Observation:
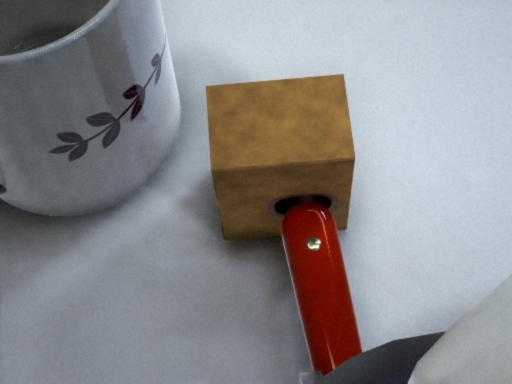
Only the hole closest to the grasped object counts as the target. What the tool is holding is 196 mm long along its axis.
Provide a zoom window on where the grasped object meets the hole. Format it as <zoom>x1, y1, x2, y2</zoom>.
<zoom>230, 154, 460, 384</zoom>
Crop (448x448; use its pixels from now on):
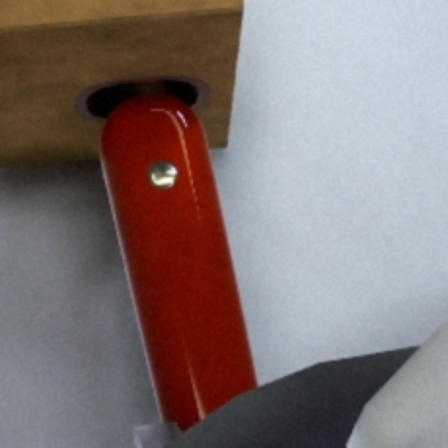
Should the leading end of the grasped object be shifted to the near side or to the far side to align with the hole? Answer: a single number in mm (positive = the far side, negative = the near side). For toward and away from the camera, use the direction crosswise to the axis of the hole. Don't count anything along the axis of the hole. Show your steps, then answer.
Leading end at (142, 100), hole at (142, 100)
Gap along the axis ≈ 0.1 mm
Pushed straight in, it lands at (142, 100)
Its miss has a component of 0.3 px to the far side
Scale that way ≈ 2.5 px/mm
Offset = 0.3 / 2.5 = 0.1 mm
Final answer: -0.1
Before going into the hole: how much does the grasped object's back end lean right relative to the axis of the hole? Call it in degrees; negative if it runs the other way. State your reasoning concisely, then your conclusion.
Leading end at (142, 100)
30 mm back along its center line: (179, 265)
If it were straight, that would be at (161, 268)
The difference has a component of 18.3 px right
At about 6.22 px/mm, that's 18.3 / 6.22 = 2.9 mm
Its back end leans asin(2.9 / 30) = 6° that way, so its leading end points left
Final answer: 6
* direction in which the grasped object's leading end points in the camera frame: [-0.17, -0.88, 0.45]
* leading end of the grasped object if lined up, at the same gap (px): (142, 100)
